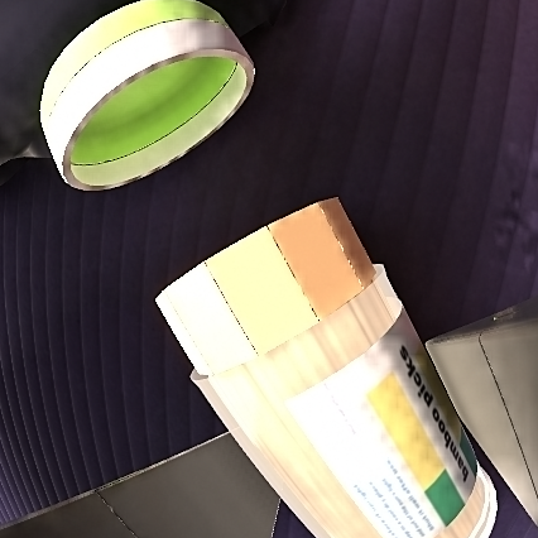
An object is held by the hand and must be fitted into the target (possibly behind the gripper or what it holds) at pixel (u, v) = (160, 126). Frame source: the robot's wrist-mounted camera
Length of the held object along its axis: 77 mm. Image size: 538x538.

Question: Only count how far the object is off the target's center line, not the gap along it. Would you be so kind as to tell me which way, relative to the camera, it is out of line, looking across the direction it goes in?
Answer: Toward the camera
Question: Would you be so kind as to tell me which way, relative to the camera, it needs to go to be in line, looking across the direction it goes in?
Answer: Away from the camera
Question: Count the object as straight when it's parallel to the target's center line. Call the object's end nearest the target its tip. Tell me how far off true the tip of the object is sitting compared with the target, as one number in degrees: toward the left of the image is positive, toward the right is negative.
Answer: -3°
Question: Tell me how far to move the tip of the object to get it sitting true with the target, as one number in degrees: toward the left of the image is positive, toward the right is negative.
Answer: 3°
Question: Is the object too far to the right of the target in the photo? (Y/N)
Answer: Y
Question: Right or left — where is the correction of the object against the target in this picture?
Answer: Left
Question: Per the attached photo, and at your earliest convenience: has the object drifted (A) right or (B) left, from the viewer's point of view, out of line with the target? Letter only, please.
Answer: A
